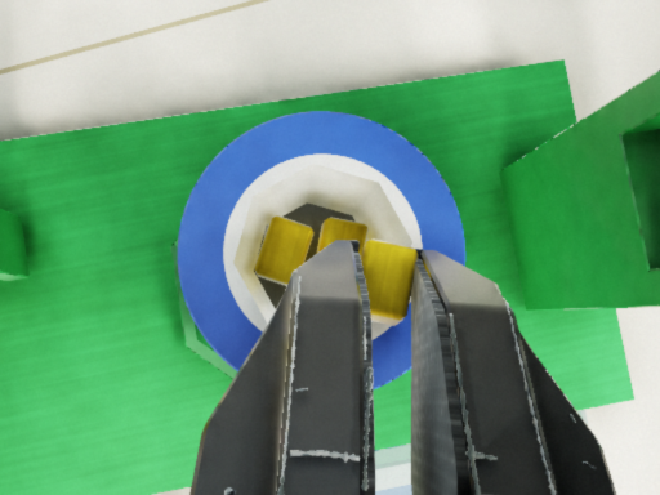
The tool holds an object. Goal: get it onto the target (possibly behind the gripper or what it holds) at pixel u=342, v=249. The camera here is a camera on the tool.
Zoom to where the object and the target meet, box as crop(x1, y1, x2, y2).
crop(220, 160, 480, 420)
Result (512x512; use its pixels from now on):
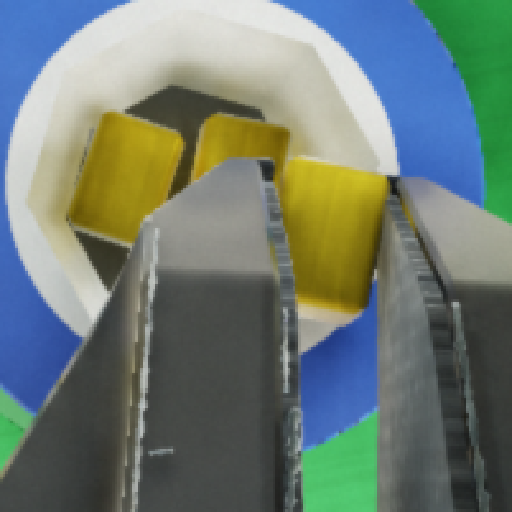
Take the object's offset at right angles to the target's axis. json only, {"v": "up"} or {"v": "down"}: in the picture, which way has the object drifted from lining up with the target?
{"v": "down"}
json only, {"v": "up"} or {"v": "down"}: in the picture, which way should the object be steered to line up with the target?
{"v": "up"}
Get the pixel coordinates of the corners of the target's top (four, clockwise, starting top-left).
(207, 107), (296, 124), (274, 246), (184, 229)
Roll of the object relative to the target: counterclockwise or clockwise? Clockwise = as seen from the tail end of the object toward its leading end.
clockwise
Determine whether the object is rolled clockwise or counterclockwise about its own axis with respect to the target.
clockwise
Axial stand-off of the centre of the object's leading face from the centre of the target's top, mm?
Can't tell exactly when looking along the axis: roughly 8 to 21 mm. A side view would settle it.
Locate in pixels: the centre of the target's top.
(241, 177)
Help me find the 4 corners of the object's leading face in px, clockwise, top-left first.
(281, 173), (381, 194), (355, 331), (253, 309)
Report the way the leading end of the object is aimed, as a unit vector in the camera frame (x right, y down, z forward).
[-0.02, 0.23, 0.97]
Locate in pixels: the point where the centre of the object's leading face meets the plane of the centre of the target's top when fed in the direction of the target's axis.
(290, 259)
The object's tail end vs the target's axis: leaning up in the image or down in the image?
up
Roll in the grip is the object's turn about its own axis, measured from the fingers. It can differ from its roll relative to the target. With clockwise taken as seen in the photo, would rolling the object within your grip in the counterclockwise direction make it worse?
No
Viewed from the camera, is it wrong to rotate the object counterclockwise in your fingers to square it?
No
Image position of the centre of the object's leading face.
(317, 251)
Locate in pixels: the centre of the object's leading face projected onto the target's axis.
(261, 158)
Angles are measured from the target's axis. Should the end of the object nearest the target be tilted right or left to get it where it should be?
left
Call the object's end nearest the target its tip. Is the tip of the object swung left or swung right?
It's swung right.
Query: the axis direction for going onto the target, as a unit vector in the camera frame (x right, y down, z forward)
[-0.09, 0.10, 0.99]
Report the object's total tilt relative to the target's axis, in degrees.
8.7°
